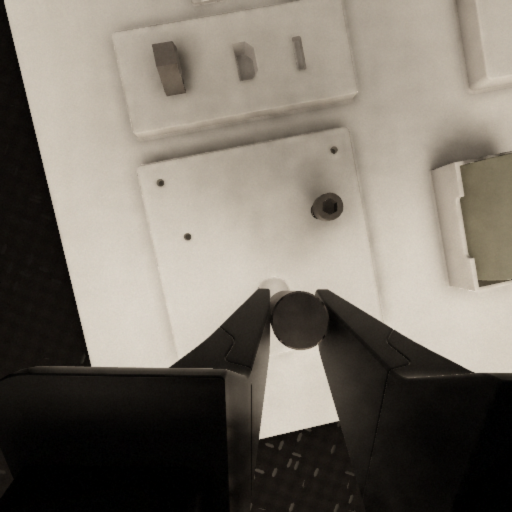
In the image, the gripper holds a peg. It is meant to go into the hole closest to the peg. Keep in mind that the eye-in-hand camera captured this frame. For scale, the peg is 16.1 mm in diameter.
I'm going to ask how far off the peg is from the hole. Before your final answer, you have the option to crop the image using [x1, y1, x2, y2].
[190, 230, 350, 390]
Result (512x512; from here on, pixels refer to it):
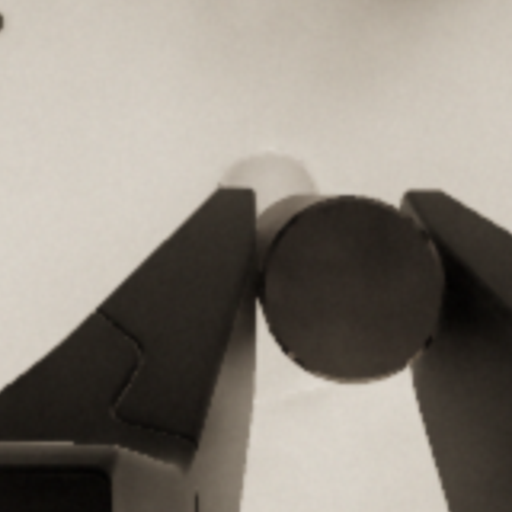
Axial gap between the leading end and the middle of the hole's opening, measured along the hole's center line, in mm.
Can't tell exactly when looking along the axis: about 21 to 38 mm. A side view would settle it.
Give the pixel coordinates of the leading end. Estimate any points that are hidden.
(305, 254)
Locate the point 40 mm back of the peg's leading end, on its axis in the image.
(340, 280)
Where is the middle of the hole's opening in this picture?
(267, 201)
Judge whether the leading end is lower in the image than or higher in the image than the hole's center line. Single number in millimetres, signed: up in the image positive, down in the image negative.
-2
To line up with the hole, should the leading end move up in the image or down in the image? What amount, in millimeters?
Up, 2 mm
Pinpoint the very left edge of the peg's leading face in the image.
(245, 254)
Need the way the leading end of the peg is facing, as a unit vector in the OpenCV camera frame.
[0.01, 0.10, 0.99]
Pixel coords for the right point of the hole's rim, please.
(320, 201)
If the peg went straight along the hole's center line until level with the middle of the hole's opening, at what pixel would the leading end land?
(278, 214)
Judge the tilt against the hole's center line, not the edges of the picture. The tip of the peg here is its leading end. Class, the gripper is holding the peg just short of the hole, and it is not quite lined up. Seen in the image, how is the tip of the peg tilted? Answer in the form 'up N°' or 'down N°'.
down 9°
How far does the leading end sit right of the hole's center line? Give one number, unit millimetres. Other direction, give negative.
2
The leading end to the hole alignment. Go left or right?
Left
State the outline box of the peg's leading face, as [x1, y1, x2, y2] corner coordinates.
[245, 193, 366, 315]
